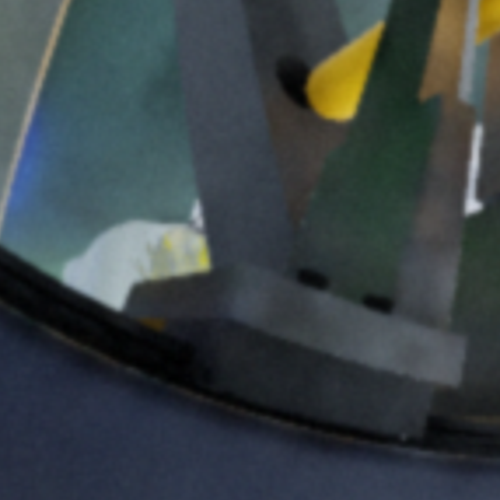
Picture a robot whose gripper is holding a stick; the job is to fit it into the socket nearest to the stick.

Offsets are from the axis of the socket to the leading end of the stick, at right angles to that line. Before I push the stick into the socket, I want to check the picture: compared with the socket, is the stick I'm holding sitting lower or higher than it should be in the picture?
lower

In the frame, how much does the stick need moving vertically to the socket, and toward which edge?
8 mm, toward the top edge

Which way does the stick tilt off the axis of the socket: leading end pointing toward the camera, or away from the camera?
Away

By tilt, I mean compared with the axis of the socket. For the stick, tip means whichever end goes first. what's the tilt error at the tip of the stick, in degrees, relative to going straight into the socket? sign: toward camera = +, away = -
-20°
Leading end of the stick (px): (330, 94)
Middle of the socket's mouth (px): (298, 81)
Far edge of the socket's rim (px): (313, 73)
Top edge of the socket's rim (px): (281, 54)
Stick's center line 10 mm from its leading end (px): (350, 82)
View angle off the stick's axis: 39 deg
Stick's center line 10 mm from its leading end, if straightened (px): (357, 77)
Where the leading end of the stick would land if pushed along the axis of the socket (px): (313, 103)
